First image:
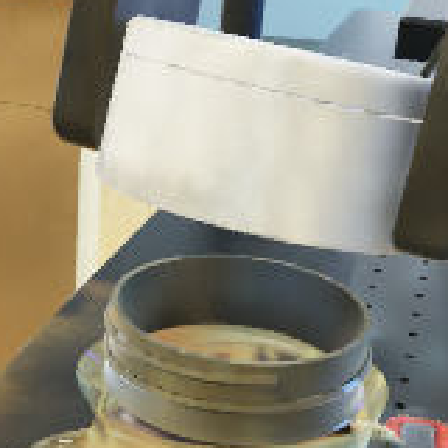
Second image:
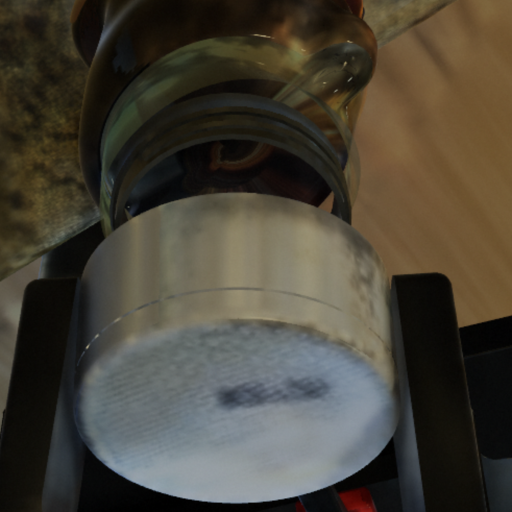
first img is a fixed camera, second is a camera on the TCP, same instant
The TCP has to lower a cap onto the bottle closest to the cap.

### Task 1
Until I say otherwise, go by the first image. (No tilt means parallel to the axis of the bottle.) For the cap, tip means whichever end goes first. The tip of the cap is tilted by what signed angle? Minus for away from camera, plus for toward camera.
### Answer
+11°

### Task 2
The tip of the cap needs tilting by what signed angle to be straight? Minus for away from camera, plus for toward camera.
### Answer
-11°

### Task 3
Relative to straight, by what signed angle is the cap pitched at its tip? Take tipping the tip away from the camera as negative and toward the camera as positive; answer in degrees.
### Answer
+11°

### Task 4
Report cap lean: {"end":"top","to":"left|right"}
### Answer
{"end":"top","to":"right"}

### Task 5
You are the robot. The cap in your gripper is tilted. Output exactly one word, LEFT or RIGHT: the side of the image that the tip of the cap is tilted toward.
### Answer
LEFT

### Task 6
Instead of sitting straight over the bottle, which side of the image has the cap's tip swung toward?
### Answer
Left

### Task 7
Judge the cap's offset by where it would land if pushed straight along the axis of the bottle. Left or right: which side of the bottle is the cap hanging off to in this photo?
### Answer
right

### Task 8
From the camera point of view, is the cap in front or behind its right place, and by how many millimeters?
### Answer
Behind, 1 mm

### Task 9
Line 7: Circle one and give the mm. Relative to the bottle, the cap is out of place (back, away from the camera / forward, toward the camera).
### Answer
Back, away from the camera, 1 mm

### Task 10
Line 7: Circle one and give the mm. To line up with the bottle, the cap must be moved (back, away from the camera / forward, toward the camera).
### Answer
Forward, toward the camera, 1 mm
